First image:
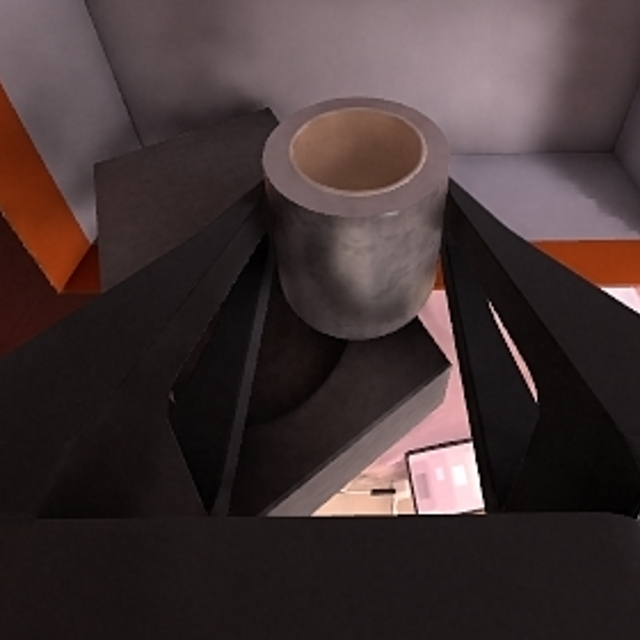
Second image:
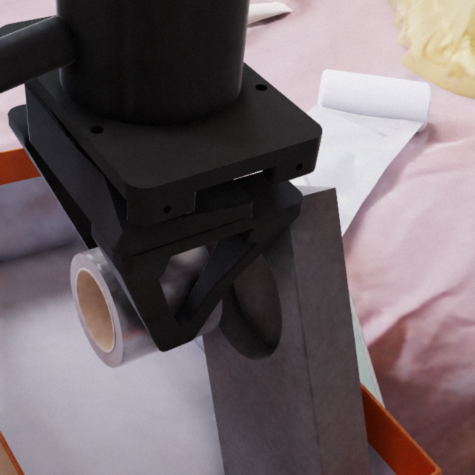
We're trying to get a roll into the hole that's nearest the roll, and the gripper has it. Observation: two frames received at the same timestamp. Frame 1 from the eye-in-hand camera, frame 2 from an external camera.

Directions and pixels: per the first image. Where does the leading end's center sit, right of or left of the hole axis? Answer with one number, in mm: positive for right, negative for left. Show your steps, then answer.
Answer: Leading end at (358, 260), hole at (259, 308)
Gap along the axis ≈ 3.1 mm
Pushed straight in, it lands at (358, 266)
Its miss has a component of 103.1 px right
Scale that way ≈ 3.57 px/mm
Offset = 103.1 / 3.57 = 28.9 mm
Answer: 28.9
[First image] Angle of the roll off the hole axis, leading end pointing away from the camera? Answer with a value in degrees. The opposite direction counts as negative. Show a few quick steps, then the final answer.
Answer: If it were straight, the roll would be seen about 34° from end-on
It's seen about 37° from end-on
Its tail end leans 37 - 34 = 3° away from the camera, so its leading end points toward the camera
Answer: -3
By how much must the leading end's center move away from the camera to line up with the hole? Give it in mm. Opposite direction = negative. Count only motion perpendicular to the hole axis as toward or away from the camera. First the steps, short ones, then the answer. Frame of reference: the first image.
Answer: The first image: leading end at (358, 260), hole at (259, 308)
The second image: leading end at (192, 277), hole at (240, 294)
Let g be the gap along the axis, d the offset away from the first image's camera, and s the offset to the right in the first image
s ≈ 28.9 mm
In the first image it looks 1.4 mm out along the axis: 0.51 g + 0.84 d - 0.18 s = 1.4
In the second image it looks 16.3 mm out along the axis: 0.86 g + 0.3 d + 0.4 s = 16.3
Solving: g = 3.5 mm, d = 5.7 mm
Answer: -5.7
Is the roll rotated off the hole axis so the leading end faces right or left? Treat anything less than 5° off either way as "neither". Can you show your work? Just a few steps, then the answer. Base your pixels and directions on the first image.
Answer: Leading end at (358, 260)
30 mm back along its center line: (357, 183)
If it were straight, that would be at (357, 188)
The difference has a component of 1.4 px right
At about 3.83 px/mm, that's 1.4 / 3.83 = 0.4 mm
Its tail end leans asin(0.4 / 30) = 1° that way, so its leading end points left
Answer: neither
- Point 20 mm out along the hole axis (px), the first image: (248, 264)
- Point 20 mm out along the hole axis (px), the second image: (195, 309)
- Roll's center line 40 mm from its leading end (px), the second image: (101, 308)
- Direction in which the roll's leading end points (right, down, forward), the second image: [0.83, -0.27, 0.48]
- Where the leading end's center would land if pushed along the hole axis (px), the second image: (199, 275)
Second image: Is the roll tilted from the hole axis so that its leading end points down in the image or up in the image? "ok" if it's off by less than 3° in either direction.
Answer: ok
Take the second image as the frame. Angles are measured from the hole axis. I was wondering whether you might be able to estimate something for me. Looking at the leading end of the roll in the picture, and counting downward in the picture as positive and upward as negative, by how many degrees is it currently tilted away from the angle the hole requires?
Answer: -2°
